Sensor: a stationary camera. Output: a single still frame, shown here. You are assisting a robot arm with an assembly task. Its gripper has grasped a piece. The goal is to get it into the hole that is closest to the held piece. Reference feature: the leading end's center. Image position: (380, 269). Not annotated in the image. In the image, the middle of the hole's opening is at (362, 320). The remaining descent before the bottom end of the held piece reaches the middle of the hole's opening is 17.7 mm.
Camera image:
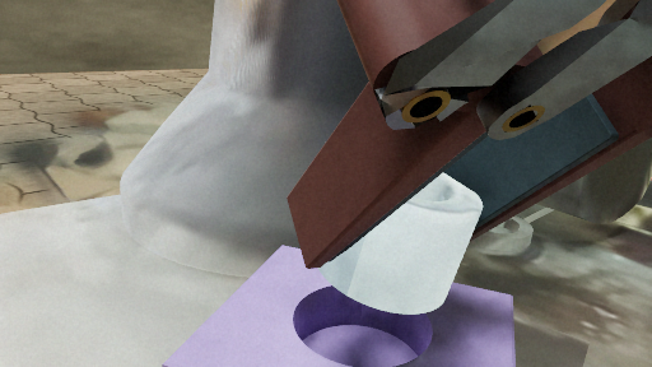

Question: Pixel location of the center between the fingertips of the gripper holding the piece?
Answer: (375, 224)
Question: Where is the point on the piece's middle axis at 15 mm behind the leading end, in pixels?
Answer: (396, 222)
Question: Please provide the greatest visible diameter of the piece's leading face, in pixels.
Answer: 139 px
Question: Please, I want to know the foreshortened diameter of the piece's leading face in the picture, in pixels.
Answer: 68 px
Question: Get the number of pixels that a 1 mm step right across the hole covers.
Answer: 3.4
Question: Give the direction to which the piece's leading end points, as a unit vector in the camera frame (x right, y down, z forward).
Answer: [-0.24, 0.90, 0.37]
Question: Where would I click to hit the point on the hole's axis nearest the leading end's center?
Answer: (367, 266)
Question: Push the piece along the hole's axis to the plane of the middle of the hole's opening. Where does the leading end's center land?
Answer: (374, 322)
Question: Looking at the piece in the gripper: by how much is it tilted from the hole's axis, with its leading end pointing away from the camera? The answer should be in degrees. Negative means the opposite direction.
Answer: 1
